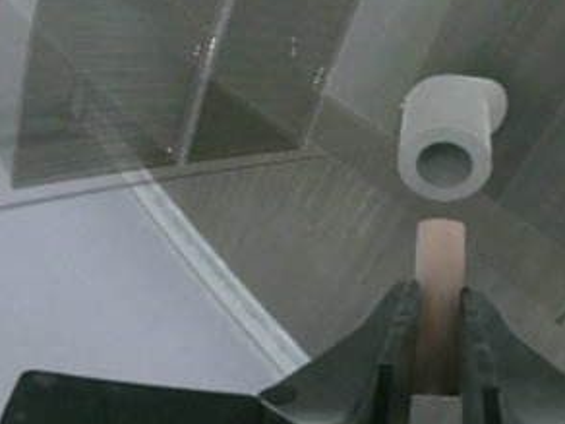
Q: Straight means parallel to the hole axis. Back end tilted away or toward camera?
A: away

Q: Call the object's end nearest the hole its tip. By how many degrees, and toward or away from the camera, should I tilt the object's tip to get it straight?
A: 29.8 degrees, away from the camera.

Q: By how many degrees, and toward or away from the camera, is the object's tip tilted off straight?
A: 29.8 degrees, toward the camera.
